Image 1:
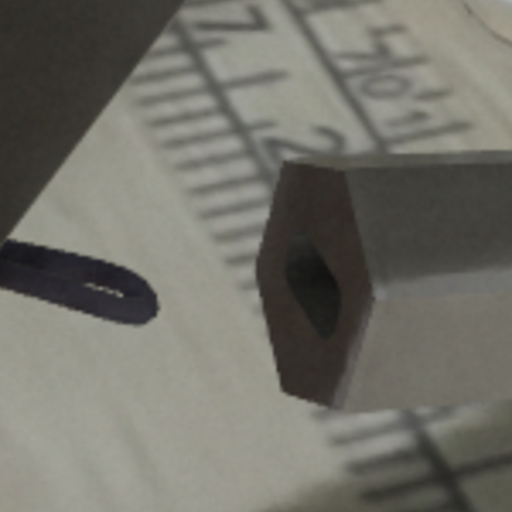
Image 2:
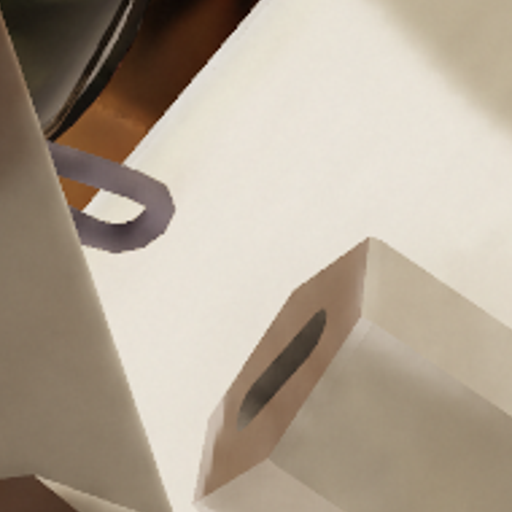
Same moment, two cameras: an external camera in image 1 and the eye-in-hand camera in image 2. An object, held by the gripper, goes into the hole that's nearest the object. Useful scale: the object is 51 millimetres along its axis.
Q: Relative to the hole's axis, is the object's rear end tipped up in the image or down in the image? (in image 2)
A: Down
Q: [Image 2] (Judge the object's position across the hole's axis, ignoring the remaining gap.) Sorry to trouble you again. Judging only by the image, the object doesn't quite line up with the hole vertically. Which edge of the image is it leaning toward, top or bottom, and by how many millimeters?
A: Top, 2.5 mm
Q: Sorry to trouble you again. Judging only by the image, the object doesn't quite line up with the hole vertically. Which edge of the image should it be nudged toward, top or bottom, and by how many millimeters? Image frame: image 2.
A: Bottom, 2.5 mm
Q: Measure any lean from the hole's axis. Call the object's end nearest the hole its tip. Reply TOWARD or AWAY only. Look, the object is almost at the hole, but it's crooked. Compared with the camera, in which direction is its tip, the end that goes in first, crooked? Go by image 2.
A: AWAY
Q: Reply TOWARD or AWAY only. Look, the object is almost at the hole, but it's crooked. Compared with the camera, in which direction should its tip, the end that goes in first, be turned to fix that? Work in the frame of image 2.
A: TOWARD
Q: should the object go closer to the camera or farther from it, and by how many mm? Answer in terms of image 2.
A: closer to the camera, 1.0 mm
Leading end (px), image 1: [154, 302]
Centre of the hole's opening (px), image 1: [312, 283]
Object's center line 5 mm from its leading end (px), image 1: [82, 283]
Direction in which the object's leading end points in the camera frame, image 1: [0.65, 0.26, 0.71]
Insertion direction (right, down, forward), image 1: [0.82, -0.02, 0.57]
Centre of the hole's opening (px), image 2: [281, 369]
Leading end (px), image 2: [165, 228]
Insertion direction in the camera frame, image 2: [0.82, 0.56, 0.11]
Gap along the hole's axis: 8.5 mm
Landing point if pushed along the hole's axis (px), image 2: [305, 324]
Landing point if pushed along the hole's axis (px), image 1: [292, 293]
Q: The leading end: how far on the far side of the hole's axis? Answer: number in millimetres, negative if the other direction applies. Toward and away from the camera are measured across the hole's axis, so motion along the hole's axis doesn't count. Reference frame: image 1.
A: +2.7
